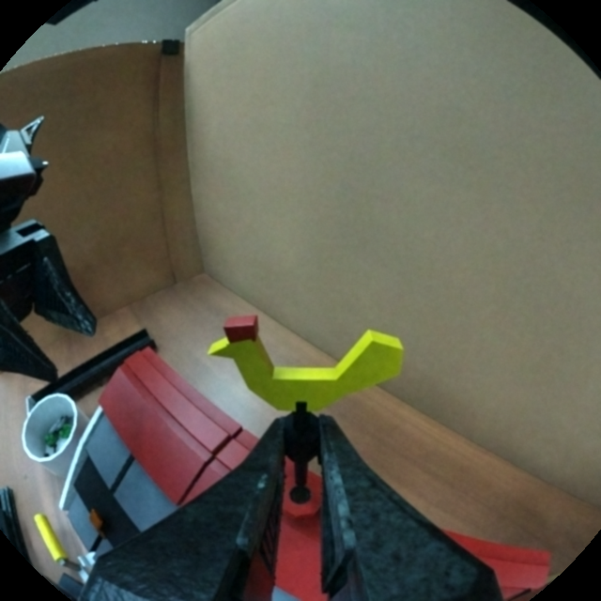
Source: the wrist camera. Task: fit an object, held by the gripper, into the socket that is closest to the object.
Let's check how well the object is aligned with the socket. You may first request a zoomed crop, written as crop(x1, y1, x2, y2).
crop(240, 440, 340, 540)
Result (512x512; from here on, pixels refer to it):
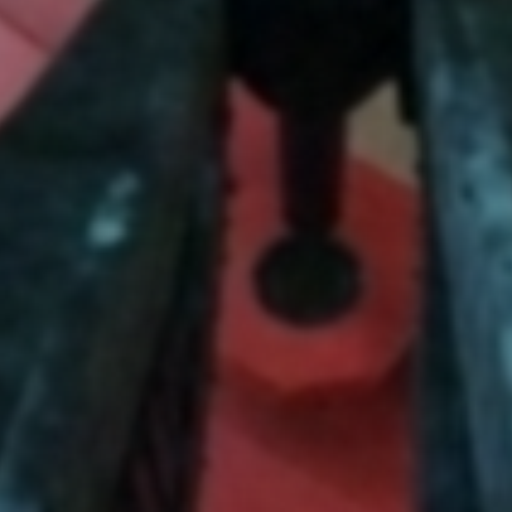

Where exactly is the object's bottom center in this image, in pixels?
(311,232)

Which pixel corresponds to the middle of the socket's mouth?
(307,279)

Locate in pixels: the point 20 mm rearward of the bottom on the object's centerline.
(311,147)

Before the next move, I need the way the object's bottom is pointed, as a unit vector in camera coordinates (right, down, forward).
[0.00, 0.89, 0.45]

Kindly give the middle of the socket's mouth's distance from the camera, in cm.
13.9 cm

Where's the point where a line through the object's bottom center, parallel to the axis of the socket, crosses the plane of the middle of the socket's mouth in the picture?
(310,237)

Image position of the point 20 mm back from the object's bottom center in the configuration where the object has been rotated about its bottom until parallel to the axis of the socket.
(315,176)

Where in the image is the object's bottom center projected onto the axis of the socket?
(307,274)

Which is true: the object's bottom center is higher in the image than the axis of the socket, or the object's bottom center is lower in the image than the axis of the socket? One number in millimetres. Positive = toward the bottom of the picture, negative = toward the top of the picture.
-4

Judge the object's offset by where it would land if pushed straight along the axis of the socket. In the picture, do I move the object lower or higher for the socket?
Move it lower in the picture.

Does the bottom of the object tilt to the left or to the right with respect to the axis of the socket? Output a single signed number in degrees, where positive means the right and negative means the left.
1

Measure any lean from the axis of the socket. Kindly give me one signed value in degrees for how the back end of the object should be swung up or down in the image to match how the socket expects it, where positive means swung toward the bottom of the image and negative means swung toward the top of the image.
+8°

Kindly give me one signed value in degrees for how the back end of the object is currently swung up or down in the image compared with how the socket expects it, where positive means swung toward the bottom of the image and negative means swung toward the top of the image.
-8°

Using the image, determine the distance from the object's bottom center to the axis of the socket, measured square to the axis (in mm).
4
